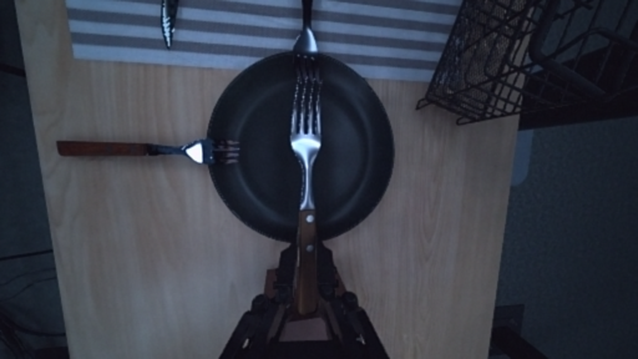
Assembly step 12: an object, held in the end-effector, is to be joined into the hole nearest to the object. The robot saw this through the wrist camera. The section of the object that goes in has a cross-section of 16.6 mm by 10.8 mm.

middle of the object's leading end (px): [306, 309]
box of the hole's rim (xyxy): [298, 301, 318, 314]
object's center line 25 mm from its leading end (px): [306, 285]
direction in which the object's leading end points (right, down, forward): [-0.01, 0.99, 0.12]
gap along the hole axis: 0.1 cm
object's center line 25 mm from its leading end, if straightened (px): [306, 284]
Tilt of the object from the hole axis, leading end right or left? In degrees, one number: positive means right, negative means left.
0
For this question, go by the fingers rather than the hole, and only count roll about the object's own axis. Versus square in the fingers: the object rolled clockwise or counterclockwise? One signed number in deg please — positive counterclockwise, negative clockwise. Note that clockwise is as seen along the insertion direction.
+14
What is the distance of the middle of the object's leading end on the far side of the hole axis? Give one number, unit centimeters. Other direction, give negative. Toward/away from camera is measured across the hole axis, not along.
-0.3
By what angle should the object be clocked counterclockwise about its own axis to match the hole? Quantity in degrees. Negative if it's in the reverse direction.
-6
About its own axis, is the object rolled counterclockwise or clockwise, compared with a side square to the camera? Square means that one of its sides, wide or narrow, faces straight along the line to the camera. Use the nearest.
counterclockwise
